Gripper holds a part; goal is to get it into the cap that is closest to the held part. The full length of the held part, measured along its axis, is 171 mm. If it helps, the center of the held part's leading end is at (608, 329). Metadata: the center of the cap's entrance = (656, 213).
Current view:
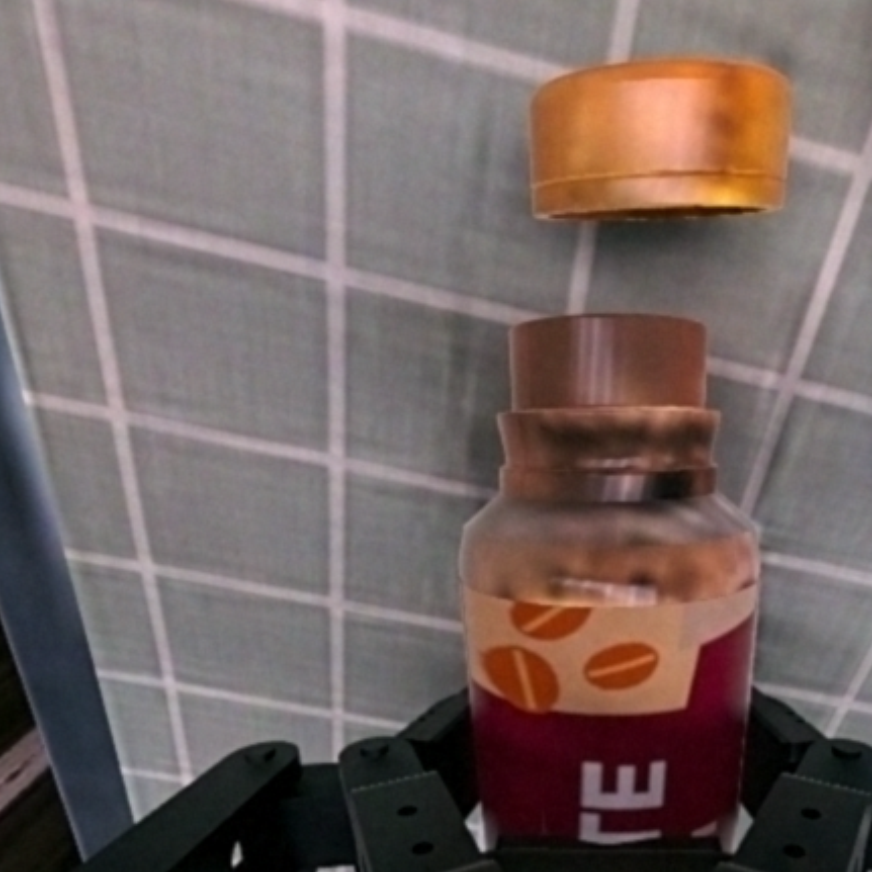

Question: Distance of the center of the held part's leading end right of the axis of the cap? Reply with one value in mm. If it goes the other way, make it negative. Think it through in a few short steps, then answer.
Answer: Leading end at (608, 329), cap at (656, 213)
Gap along the axis ≈ 15.8 mm
Pushed straight in, it lands at (606, 214)
Its miss has a component of 50.0 px left
Scale that way ≈ 6.52 px/mm
Offset = 50.0 / 6.52 = 7.7 mm
=> -7.7

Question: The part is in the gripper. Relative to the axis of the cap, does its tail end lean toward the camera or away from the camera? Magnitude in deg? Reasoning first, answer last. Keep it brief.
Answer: Leading end at (608, 329)
50 mm back along its center line: (609, 619)
If it were straight, that would be at (611, 598)
The difference has a component of 26.7 px toward the camera
At about 2.38 px/mm, that's 26.7 / 2.38 = 11.2 mm
Its tail end leans asin(11.2 / 50) = 13° that way, so its leading end points away from the camera
=> toward, 13 degrees

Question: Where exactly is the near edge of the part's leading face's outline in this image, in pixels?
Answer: (604, 312)

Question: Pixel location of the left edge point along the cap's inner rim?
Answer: (547, 217)

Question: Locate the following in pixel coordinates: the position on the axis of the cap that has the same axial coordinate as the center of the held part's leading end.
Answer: (654, 327)
